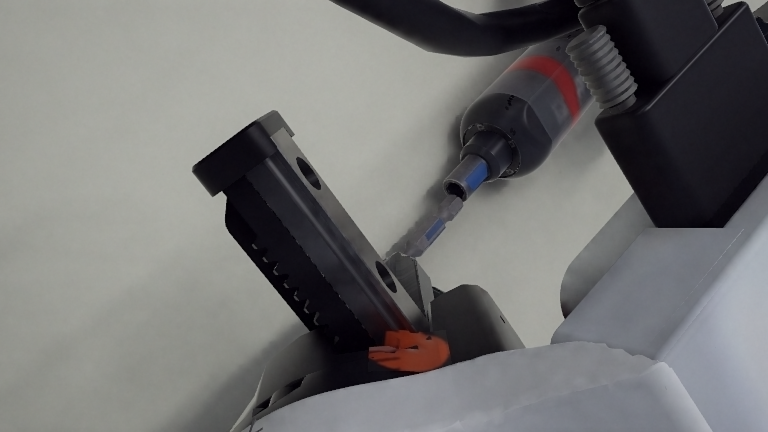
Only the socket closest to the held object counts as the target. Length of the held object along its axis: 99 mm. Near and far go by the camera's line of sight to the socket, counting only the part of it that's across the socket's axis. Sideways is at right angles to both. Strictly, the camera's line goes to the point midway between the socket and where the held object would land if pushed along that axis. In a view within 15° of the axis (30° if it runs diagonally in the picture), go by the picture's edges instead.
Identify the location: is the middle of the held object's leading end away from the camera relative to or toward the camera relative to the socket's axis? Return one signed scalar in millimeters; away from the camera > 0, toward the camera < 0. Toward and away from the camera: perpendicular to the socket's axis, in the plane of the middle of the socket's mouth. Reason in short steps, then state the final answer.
Leading end at (456, 200), socket at (454, 191)
Gap along the axis ≈ 1.5 mm
Pushed straight in, it lands at (458, 198)
Its miss has a component of 2.9 px away from the camera
Scale that way ≈ 1.77 px/mm
Offset = 2.9 / 1.77 = 1.6 mm
Final answer: +1.6

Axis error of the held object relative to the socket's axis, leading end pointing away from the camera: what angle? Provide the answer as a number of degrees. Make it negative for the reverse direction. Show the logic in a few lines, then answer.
If it were straight, the held object would be seen about 53° from end-on
It's seen about 53° from end-on
Its tail end leans 53 - 53 = 0°
Final answer: 0

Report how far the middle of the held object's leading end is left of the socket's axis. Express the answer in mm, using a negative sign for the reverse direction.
-2.6

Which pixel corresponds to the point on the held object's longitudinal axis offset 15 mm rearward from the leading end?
(432, 228)

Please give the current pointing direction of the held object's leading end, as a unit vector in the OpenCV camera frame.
[0.60, -0.61, 0.52]
